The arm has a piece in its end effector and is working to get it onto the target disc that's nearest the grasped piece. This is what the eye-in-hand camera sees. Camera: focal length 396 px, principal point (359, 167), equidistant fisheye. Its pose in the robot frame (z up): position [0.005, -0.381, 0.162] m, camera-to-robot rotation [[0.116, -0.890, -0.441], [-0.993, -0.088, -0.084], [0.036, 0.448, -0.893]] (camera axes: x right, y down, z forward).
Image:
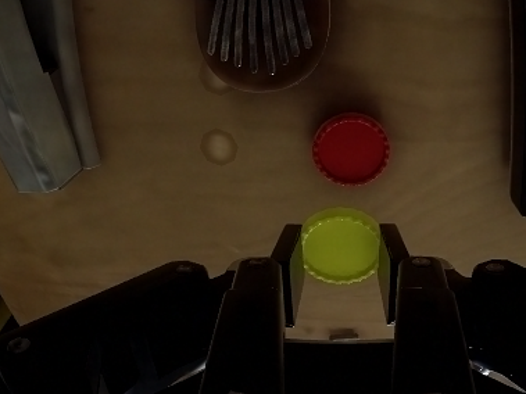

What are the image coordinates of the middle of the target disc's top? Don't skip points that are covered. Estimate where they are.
(351, 153)
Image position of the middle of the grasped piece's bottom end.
(341, 242)
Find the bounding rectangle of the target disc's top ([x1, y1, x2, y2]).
[313, 116, 389, 186]
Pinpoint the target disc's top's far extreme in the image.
(351, 186)
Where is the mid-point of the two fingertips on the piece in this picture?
(341, 249)
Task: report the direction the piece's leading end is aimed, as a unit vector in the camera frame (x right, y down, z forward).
[-0.03, -0.46, 0.89]
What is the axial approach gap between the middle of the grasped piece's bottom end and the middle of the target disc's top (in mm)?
32 mm
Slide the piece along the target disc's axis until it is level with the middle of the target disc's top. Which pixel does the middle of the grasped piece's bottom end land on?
(341, 197)
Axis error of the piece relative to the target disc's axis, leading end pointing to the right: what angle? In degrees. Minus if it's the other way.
0
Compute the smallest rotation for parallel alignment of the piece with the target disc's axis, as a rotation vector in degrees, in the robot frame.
[0, 1, 0]
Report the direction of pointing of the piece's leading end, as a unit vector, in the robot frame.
[0.02, -0.01, -1.00]
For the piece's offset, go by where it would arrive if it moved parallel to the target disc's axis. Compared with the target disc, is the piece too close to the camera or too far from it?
Too far
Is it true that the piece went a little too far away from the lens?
Yes
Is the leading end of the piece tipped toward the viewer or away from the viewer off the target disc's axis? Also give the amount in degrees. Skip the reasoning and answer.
toward, 1 deg
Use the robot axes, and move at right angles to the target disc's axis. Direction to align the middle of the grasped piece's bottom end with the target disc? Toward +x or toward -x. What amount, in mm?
+x, 22 mm
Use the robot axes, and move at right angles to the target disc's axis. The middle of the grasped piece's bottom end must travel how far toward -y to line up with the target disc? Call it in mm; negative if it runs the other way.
2
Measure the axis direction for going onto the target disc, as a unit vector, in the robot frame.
[0.00, 0.00, -1.00]
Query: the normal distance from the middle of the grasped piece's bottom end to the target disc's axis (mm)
22 mm
